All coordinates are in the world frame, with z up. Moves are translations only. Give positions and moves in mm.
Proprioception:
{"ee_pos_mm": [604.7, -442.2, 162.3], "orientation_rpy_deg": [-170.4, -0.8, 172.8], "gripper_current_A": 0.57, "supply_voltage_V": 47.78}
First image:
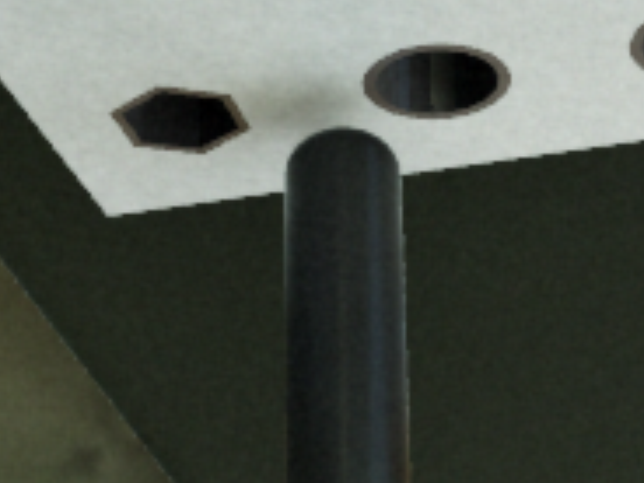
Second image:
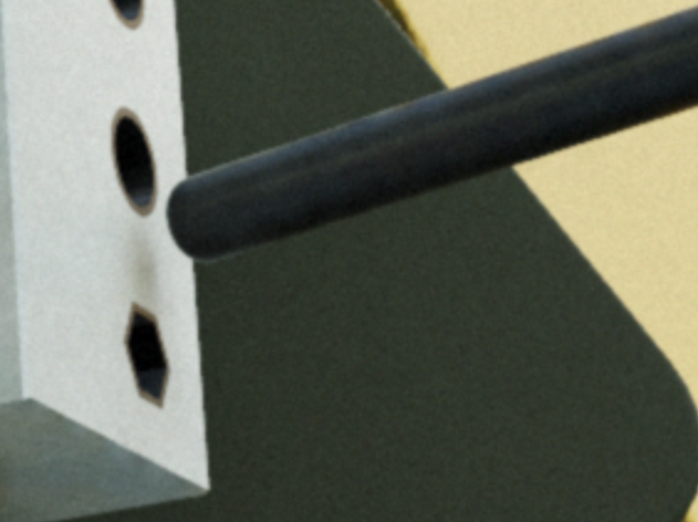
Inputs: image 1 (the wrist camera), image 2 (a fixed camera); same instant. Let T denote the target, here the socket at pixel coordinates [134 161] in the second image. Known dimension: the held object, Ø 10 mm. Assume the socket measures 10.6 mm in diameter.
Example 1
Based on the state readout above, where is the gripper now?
[604.7, -442.2, 162.3]
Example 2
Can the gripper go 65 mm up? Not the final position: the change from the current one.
[0.0, 0.0, 65.0]
